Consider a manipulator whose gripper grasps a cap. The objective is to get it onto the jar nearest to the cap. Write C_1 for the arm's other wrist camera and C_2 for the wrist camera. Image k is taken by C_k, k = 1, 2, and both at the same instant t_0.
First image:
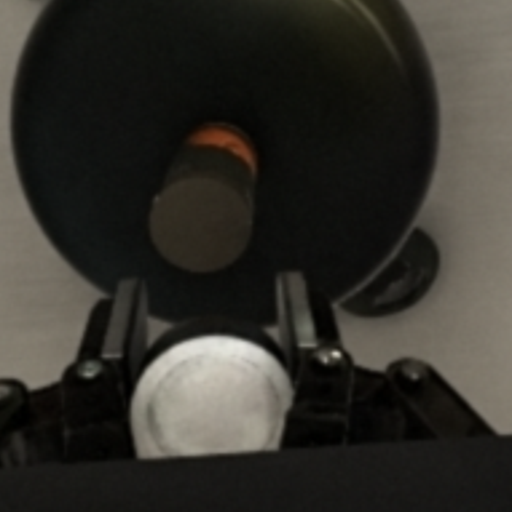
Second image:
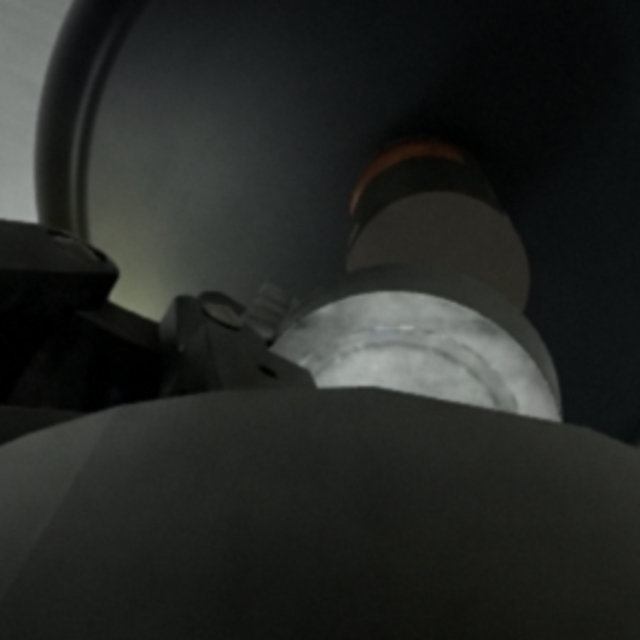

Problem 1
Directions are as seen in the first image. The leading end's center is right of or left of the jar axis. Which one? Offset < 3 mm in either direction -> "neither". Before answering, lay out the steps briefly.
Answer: Leading end at (214, 387), jar at (200, 225)
Gap along the axis ≈ 100.6 mm
Pushed straight on, it lands at (233, 235)
Its miss has a component of 34.0 px right
Scale that way ≈ 2.54 px/mm
Offset = 34.0 / 2.54 = 13.4 mm
So: Right
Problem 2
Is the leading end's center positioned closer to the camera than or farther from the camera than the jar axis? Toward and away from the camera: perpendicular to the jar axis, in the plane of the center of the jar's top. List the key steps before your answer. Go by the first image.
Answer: The first image: leading end at (214, 387), jar at (200, 225)
The second image: leading end at (406, 407), jar at (437, 281)
Let g be the gap along the axis, d the offset away from the first image's camera, and s the offset to the right in the first image
s ≈ 13.4 mm
In the first image it looks 40.0 mm out along the axis: 0.39 g + 0.92 d - 0.06 s = 40.0
In the second image it looks 15.9 mm out along the axis: 0.27 g - 0.6 d - 0.75 s = 15.9
Solving: g = 100.2 mm, d = 1.9 mm
So: Farther
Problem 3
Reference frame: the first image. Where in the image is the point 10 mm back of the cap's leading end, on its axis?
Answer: (214, 408)
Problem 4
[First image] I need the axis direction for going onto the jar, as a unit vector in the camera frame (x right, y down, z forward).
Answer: [-0.02, -0.30, 0.95]
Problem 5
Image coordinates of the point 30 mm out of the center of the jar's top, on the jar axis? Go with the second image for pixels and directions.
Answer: (444, 322)
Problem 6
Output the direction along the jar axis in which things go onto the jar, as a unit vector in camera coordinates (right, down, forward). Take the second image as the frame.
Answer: [0.04, -0.25, 0.97]
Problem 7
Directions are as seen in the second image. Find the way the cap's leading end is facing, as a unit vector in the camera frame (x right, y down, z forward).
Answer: [0.15, -0.28, 0.95]
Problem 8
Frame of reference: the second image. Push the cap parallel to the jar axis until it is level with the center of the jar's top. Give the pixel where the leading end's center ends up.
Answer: (397, 236)
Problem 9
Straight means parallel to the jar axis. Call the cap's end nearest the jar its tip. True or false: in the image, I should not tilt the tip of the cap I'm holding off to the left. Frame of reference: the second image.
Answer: False
